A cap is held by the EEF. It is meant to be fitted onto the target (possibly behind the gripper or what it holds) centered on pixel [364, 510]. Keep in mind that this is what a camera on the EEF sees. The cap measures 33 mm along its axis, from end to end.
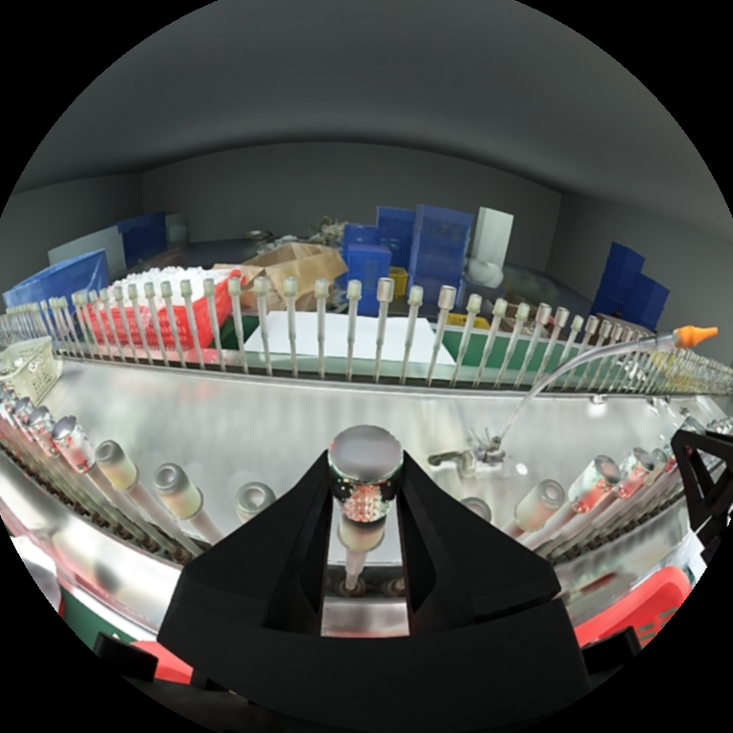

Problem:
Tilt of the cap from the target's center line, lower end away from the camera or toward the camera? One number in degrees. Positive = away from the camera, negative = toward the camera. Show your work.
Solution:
Lower end at (364, 494)
30 mm back along its center line: (365, 454)
If it were straight, that would be at (371, 453)
The difference has a component of 1.6 px toward the camera
At about 2.3 px/mm, that's 1.6 / 2.3 = 0.7 mm
Its back end leans asin(0.7 / 30) = 1° that way, so its lower end points away from the camera
Answer: 1

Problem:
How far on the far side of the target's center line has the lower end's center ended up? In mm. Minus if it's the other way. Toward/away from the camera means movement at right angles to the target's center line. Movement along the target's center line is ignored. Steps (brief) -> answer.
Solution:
Lower end at (364, 494), target at (364, 510)
Gap along the axis ≈ 5.6 mm
Pushed straight on, it lands at (363, 500)
Its miss has a component of 9.1 px away from the camera
Scale that way ≈ 1.98 px/mm
Offset = 9.1 / 1.98 = 4.6 mm
Answer: 4.6

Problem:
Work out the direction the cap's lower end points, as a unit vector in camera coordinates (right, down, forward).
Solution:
[-0.02, 0.81, 0.58]
